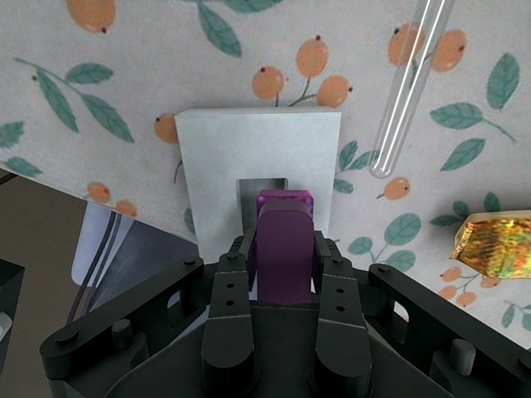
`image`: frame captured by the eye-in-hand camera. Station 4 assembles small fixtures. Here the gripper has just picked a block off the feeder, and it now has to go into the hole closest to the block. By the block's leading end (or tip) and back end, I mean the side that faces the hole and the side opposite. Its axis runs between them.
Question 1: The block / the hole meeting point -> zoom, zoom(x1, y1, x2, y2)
zoom(170, 130, 360, 320)
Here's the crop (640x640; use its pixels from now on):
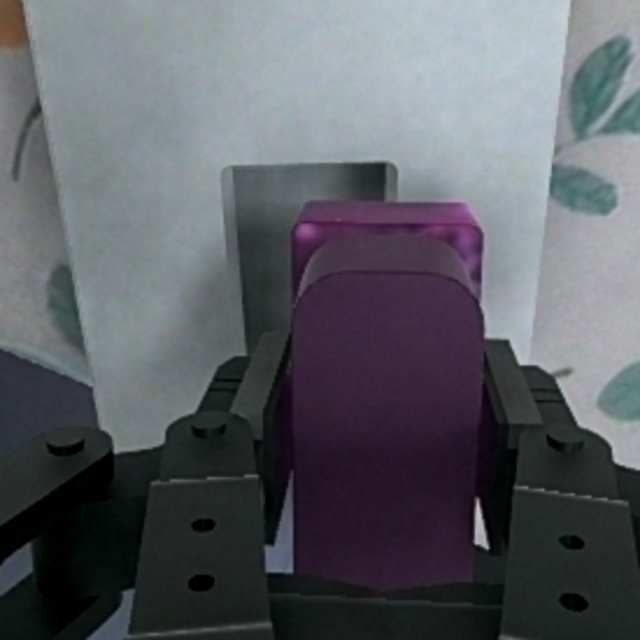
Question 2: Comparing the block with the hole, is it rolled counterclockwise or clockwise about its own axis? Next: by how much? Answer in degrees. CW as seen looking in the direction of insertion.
clockwise, 1°
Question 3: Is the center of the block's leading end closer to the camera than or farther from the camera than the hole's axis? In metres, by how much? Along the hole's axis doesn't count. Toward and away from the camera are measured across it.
farther, 0.0040 m
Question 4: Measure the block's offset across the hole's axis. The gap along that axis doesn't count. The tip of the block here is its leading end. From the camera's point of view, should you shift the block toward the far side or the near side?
The near side
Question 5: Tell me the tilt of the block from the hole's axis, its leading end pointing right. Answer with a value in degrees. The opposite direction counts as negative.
4
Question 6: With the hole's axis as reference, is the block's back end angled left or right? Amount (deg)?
left, 4°
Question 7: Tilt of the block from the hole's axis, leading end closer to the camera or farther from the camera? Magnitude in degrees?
farther, 13°
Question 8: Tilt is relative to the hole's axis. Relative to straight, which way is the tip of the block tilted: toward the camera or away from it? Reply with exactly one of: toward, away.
away
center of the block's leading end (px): (382, 357)
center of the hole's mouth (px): (312, 307)
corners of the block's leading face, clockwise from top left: (300, 199), (472, 202), (458, 502), (302, 496)
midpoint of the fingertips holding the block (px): (383, 396)
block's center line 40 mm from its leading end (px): (384, 458)
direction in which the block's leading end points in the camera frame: [0.07, -0.24, 0.97]
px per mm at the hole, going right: 4.7
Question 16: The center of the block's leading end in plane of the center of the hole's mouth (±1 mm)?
no
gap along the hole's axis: 0.0145 m
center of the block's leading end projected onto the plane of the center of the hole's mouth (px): (376, 317)
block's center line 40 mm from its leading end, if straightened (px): (405, 507)
